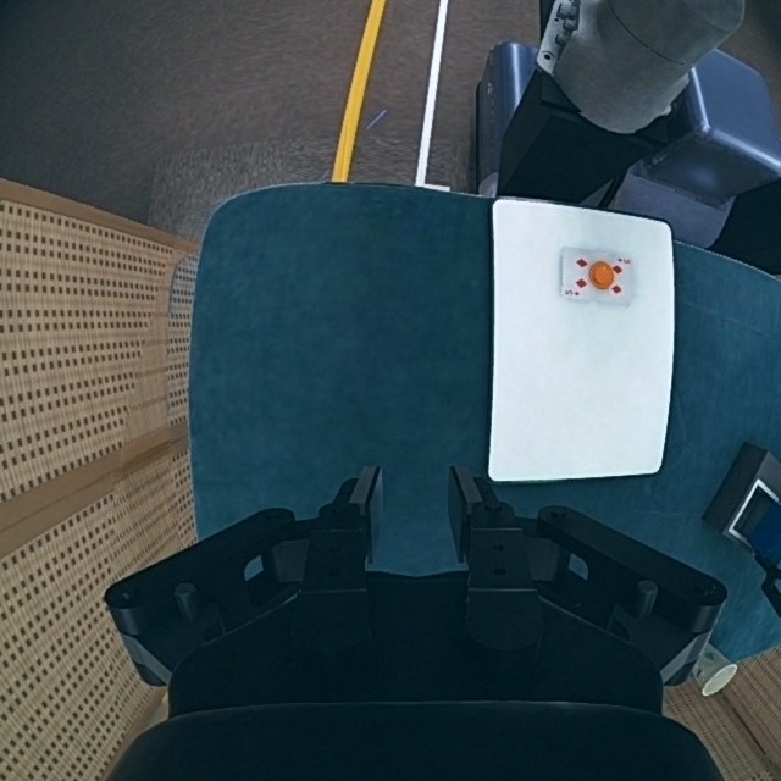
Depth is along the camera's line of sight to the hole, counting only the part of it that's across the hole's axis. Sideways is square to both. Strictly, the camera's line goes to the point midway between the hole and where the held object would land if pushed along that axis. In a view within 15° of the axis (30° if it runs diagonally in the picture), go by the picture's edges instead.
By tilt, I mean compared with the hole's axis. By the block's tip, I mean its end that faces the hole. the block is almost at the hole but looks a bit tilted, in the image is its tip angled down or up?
its tip is angled up.
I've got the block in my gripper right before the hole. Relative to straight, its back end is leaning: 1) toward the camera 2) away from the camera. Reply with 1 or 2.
2
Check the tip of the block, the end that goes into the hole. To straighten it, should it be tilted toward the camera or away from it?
Away from it
